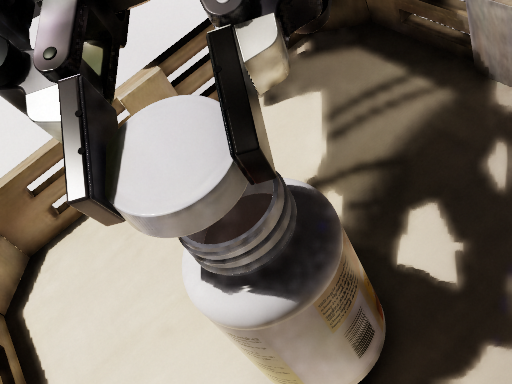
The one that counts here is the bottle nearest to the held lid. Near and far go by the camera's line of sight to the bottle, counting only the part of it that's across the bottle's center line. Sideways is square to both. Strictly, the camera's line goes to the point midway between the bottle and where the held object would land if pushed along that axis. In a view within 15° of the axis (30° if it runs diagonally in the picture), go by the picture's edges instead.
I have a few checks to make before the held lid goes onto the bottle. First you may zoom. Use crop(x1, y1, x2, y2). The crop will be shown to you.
crop(110, 90, 350, 330)
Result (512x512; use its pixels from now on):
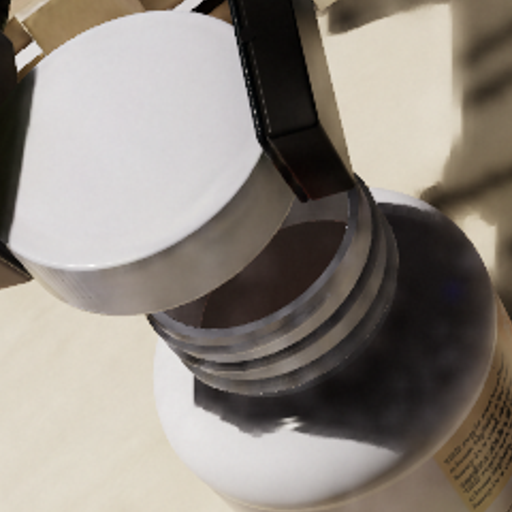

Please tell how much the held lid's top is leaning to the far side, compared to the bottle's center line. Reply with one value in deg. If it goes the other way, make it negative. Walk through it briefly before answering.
Leading end at [157, 182]
10 mm back along its center line: [126, 137]
If it were straight, that would be at [119, 132]
The difference has a component of 7.1 px to the near side
At about 4.82 px/mm, that's 7.1 / 4.82 = 1.5 mm
Its top leans asin(1.5 / 10) = 9° that way, so its leading end points to the far side
So: -9

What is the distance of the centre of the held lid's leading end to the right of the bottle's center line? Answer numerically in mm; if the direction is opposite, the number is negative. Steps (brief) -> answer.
Leading end at [157, 182], bottle at [245, 234]
Gap along the axis ≈ 16.0 mm
Pushed straight on, it lands at [211, 253]
Its miss has a component of 38.2 px left
Scale that way ≈ 7.16 px/mm
Offset = 38.2 / 7.16 = 5.3 mm
So: -5.3
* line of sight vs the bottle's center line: 46°
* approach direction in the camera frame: [0.38, 0.60, 0.70]
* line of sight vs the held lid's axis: 42°
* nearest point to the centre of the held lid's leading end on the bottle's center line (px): [193, 161]
